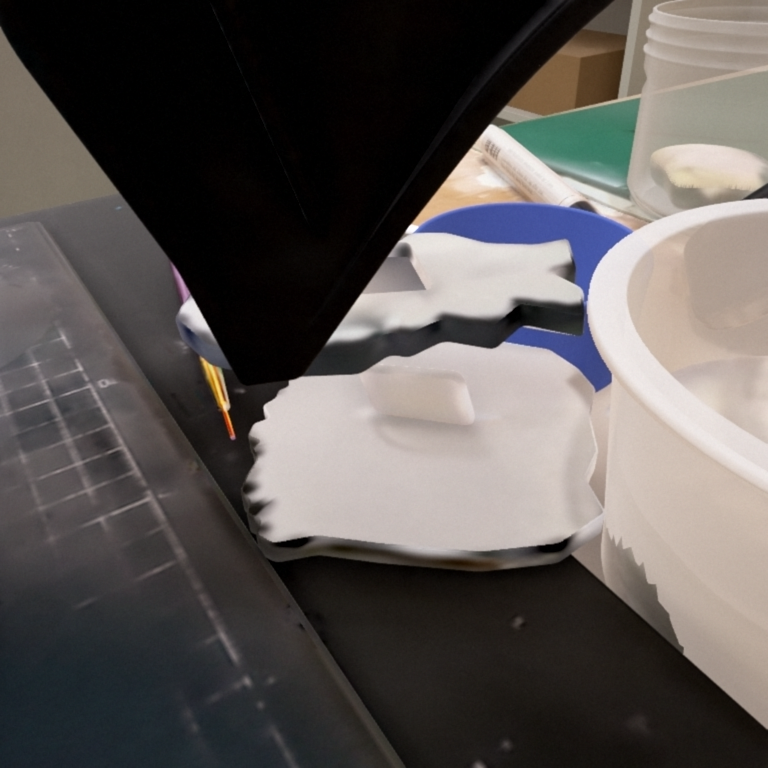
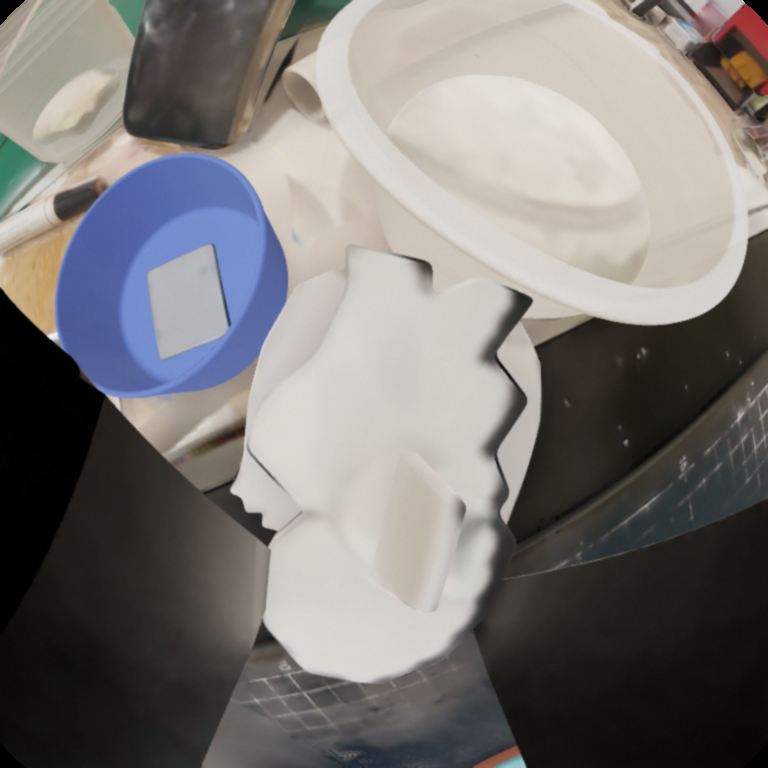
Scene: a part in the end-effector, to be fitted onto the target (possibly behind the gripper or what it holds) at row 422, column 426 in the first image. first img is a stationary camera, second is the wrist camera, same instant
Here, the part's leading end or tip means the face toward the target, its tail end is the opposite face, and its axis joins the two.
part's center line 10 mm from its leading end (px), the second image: [390, 528]

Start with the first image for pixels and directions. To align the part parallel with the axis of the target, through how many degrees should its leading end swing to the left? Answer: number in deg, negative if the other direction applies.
5

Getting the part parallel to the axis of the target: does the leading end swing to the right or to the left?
left

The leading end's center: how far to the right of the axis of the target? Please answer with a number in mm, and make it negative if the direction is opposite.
-9.6
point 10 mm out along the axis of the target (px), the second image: [395, 436]
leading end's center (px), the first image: [381, 307]
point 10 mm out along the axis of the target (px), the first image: [426, 388]
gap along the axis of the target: 30.5 mm

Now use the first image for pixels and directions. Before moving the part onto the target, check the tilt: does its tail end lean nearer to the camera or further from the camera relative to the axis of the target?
nearer
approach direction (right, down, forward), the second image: [-0.02, 0.03, 1.00]
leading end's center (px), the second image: [387, 503]
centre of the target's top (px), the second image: [393, 432]

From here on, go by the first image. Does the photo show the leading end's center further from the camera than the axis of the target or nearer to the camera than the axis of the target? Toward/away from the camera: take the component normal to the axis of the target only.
further

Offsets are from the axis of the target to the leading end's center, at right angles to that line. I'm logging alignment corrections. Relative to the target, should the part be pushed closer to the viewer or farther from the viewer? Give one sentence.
It should be pushed closer to the viewer.
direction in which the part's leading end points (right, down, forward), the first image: [0.12, 0.79, 0.60]
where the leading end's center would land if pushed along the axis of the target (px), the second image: [383, 468]
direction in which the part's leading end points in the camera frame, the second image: [-0.04, -0.06, 1.00]
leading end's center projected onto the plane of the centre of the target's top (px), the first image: [385, 420]

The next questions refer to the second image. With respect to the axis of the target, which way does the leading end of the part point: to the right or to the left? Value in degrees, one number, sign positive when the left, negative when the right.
1

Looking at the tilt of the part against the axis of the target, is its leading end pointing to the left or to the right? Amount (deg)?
left, 1°
